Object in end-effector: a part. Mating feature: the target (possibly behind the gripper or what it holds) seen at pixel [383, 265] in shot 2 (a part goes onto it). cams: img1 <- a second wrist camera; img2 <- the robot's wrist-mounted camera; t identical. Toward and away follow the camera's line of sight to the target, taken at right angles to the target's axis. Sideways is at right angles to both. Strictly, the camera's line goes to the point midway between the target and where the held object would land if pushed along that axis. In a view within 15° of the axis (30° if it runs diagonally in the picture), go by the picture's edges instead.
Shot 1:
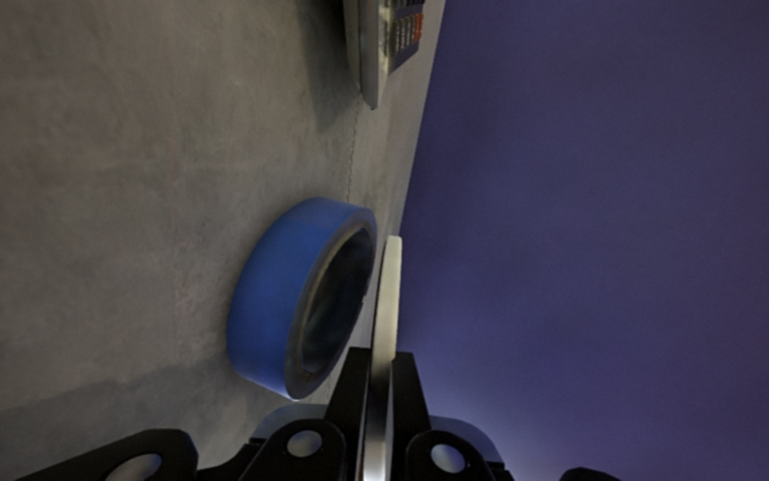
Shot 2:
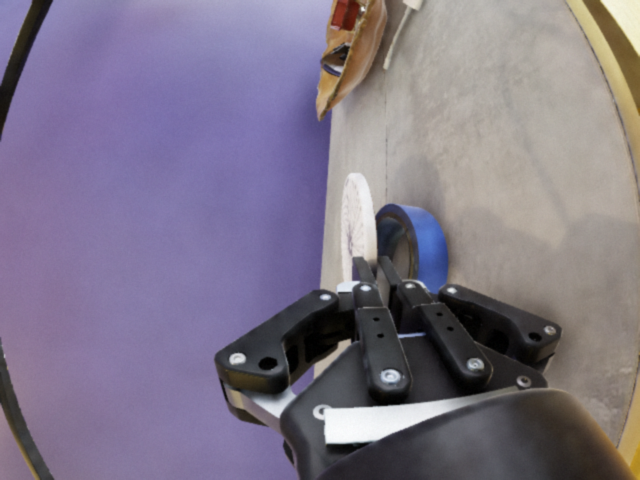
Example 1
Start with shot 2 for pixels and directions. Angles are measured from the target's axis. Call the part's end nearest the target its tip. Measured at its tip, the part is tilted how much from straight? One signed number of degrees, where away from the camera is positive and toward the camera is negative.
-12°

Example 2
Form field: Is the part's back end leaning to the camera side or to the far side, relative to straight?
The back end leans 12° to the far side.

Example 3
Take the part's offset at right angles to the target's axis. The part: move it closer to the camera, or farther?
Farther

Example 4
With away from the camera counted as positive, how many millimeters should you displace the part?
4.1 mm

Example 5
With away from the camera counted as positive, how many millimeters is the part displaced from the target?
-4.1 mm

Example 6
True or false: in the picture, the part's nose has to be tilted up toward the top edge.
False

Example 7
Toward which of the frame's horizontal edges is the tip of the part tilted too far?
Toward the top edge

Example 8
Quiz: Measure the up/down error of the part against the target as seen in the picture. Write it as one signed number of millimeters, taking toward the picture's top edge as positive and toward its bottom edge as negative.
+13.4 mm
